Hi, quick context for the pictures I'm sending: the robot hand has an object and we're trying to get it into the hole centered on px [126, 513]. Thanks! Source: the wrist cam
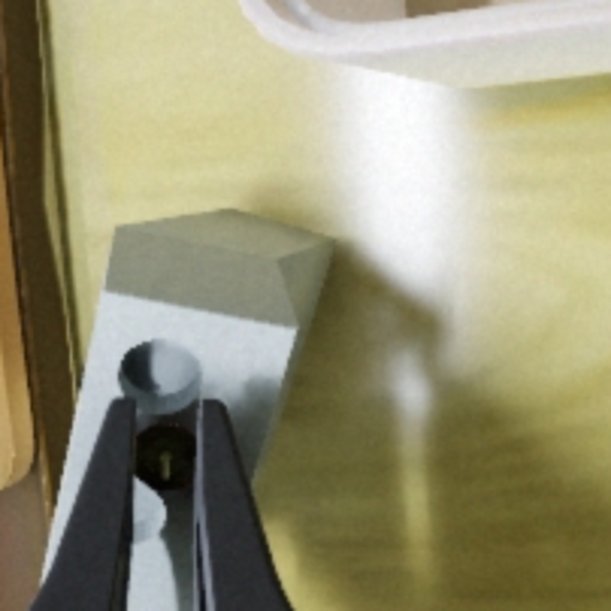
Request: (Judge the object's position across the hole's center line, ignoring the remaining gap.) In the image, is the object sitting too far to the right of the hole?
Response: Yes
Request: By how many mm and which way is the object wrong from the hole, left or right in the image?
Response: 5.7 mm right
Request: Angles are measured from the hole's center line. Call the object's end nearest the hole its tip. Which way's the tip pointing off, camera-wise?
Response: Away from the camera.
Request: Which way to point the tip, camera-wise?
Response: Toward the camera.
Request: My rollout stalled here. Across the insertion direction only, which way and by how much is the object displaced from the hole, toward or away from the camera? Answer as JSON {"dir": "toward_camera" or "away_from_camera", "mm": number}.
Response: {"dir": "toward_camera", "mm": 14.0}
